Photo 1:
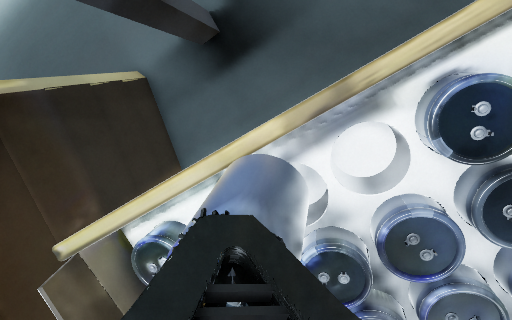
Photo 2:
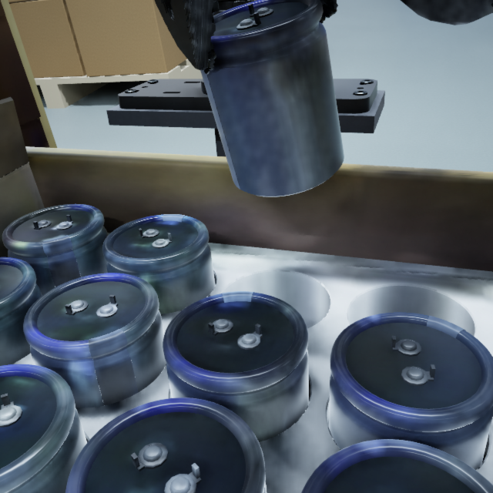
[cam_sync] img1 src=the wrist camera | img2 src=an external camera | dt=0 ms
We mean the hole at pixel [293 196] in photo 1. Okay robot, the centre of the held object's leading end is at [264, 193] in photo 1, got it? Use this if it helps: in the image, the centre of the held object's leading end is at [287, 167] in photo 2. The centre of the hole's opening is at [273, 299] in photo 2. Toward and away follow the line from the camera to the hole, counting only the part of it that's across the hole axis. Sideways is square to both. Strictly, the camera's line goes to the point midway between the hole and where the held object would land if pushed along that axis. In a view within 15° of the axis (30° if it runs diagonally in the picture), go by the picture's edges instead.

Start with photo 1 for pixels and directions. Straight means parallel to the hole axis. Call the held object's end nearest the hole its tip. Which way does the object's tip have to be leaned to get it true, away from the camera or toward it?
Away
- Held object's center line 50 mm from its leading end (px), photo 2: [254, 15]
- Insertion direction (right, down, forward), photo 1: [0.23, -0.23, 0.95]
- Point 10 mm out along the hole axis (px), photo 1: [290, 202]
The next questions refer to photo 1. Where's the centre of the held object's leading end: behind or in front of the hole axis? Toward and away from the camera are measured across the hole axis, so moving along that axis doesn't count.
In front
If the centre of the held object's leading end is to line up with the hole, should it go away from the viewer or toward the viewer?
Away
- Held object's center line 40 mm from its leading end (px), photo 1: [236, 263]
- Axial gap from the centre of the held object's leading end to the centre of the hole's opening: 42.4 mm
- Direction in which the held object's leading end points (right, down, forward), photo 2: [0.24, 0.78, 0.58]
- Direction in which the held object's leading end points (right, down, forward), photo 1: [0.24, -0.44, 0.86]
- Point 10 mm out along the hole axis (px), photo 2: [272, 275]
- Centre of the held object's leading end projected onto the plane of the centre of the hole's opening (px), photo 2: [290, 273]
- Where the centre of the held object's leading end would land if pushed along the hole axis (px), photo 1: [279, 167]
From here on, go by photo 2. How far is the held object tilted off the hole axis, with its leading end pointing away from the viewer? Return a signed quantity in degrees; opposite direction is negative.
8
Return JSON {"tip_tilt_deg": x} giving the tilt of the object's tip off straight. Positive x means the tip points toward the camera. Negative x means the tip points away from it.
{"tip_tilt_deg": -8}
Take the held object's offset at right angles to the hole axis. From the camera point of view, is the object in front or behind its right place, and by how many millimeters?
Behind, 16.8 mm
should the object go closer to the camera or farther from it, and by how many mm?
closer to the camera, 16.8 mm
